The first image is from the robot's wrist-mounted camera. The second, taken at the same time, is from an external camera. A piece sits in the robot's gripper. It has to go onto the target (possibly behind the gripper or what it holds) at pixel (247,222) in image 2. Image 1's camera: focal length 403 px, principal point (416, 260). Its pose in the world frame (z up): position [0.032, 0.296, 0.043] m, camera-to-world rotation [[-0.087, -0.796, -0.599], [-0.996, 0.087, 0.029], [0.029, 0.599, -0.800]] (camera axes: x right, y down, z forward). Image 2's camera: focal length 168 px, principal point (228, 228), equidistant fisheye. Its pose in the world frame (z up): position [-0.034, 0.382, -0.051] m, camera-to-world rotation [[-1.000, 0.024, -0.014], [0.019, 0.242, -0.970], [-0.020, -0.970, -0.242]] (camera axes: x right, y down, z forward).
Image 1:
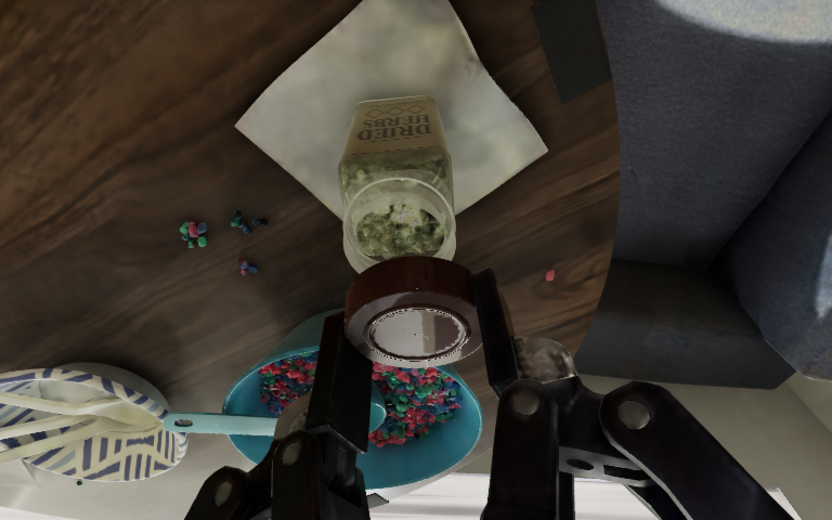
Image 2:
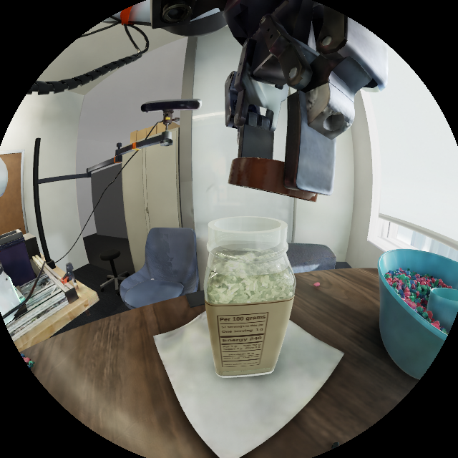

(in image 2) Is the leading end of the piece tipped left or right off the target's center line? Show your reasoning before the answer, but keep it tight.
Leading end at (272, 192)
10 mm back along its center line: (275, 173)
If it were straight, that would be at (272, 172)
The difference has a component of 3.7 px right
At about 2.01 px/mm, that's 3.7 / 2.01 = 1.8 mm
Its rear end leans asin(1.8 / 10) = 10° that way, so its leading end points left
Final answer: left
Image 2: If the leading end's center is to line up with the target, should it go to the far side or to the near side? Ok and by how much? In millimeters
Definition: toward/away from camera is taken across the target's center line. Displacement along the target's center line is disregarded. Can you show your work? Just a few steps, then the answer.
Image 2: leading end at (272, 192), target at (247, 222)
Image 1: leading end at (416, 302), target at (399, 245)
Let g be the gap along the axis, d the offset away from image 2's camera, and s the offset to the right in image 2
s ≈ 11.7 mm
In image 2 it looks 15.1 mm out along the axis: 0.98 g + 0.21 d - 0.02 s = 15.1
In image 1 it looks 5.4 mm across the axis (right is positive): 1.0 d - 0.09 s = 5.4
Solving: g = 14.3 mm, d = 6.5 mm
Final answer: near side, 6.5 mm
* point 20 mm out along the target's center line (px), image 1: (399, 284)
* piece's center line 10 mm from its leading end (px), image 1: (416, 328)
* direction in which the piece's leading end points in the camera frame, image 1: [-0.03, -0.74, 0.68]
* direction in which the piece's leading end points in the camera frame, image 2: [-0.16, 0.95, 0.25]
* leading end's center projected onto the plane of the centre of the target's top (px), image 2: (271, 220)
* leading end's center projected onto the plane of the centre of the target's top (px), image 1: (414, 274)
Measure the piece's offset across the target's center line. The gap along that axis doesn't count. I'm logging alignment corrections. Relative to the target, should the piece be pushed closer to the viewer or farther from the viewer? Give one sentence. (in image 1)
It should be pushed closer to the viewer.
